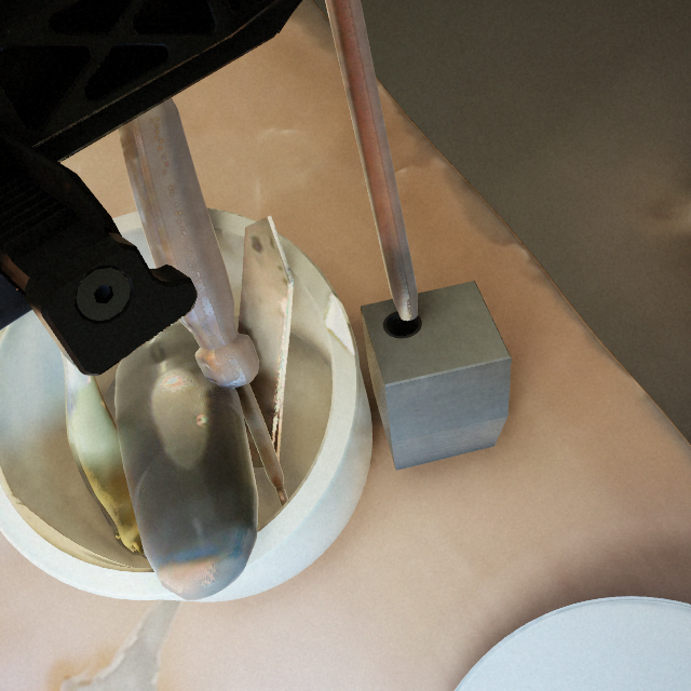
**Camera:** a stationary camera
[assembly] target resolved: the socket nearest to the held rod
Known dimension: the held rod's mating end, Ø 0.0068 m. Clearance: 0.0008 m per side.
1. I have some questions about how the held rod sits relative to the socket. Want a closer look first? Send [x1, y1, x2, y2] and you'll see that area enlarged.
[320, 200, 480, 360]
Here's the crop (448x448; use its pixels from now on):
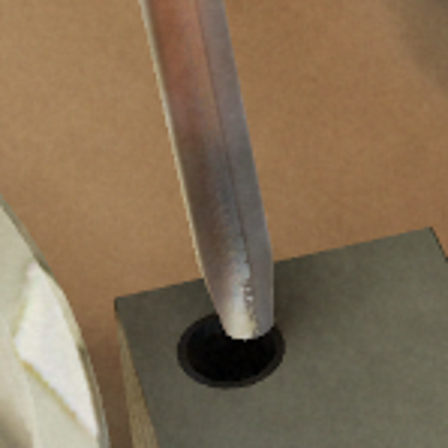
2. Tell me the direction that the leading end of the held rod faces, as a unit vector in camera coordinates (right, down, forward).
[0.21, 0.75, 0.63]
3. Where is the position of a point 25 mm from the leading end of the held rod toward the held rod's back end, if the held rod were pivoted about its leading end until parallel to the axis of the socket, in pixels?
(233, 117)
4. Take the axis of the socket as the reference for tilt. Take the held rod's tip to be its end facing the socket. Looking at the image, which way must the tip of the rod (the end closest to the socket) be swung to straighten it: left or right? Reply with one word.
left
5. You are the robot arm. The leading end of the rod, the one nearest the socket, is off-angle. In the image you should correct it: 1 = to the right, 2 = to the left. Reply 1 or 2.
2
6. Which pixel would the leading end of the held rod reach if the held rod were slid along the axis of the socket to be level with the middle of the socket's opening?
(250, 340)
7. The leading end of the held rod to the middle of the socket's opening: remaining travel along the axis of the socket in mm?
2.4 mm
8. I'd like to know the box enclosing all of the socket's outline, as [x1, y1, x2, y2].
[185, 316, 275, 382]
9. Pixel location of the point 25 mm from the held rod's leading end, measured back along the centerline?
(202, 99)
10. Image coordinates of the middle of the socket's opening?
(230, 349)
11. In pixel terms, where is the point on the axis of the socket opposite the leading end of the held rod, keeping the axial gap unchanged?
(229, 331)
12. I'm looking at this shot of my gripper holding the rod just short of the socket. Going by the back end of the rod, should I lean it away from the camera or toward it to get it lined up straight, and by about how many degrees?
Toward the camera, 7°
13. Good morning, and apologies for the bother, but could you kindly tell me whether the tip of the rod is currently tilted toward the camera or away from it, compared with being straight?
Toward
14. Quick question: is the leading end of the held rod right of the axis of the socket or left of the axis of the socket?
right
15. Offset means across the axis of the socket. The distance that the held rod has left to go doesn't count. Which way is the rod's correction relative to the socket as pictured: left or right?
Left
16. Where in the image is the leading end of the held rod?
(248, 323)
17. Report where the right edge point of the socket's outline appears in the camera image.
(275, 345)
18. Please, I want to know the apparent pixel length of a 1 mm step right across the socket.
10.6
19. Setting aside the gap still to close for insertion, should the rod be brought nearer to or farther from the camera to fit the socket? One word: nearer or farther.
nearer
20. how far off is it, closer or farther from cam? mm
farther, 0.9 mm
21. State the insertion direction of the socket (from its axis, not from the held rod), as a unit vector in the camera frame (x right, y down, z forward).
[0.11, 0.67, 0.73]
